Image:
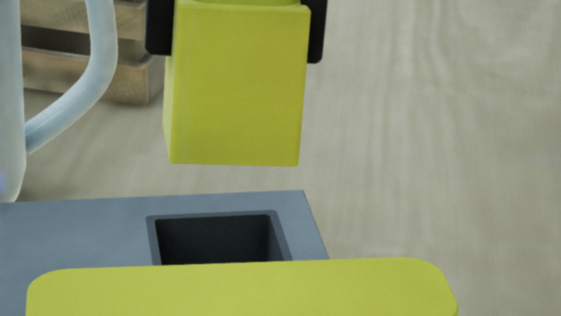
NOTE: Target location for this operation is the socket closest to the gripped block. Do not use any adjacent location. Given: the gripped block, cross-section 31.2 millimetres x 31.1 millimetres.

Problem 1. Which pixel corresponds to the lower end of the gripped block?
x=228, y=144
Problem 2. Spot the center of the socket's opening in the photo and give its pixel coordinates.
x=219, y=245
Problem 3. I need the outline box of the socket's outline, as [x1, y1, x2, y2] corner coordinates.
[154, 214, 288, 280]
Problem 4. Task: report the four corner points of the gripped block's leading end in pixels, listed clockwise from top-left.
x=161, y=123, x=280, y=127, x=299, y=167, x=169, y=163
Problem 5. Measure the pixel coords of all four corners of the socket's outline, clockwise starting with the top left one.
x=154, y=219, x=269, y=214, x=288, y=274, x=164, y=280
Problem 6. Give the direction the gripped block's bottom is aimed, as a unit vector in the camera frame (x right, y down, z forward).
[-0.08, 0.95, 0.32]
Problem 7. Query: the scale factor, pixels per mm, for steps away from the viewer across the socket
1.9
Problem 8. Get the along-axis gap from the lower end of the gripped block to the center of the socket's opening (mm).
36 mm
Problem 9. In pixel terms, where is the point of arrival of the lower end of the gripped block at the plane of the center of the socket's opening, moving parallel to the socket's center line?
x=225, y=269
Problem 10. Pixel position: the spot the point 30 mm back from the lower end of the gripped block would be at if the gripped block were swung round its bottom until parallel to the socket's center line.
x=230, y=31
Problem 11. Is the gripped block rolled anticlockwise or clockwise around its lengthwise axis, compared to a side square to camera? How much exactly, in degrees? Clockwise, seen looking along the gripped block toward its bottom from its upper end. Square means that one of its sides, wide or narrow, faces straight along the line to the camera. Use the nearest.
anticlockwise, 7°
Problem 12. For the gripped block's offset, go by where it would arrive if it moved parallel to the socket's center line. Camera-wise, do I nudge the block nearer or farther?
farther
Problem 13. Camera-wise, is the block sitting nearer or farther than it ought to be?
nearer
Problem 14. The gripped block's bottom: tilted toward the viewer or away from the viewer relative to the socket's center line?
toward
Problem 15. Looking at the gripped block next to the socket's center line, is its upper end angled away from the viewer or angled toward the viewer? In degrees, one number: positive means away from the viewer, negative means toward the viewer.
+8
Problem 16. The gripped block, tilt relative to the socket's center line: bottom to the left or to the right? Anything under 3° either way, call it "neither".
neither
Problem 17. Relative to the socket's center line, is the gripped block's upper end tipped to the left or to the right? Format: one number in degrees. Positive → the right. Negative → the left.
+2
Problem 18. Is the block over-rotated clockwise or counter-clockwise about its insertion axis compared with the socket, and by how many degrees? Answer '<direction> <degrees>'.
clockwise 2
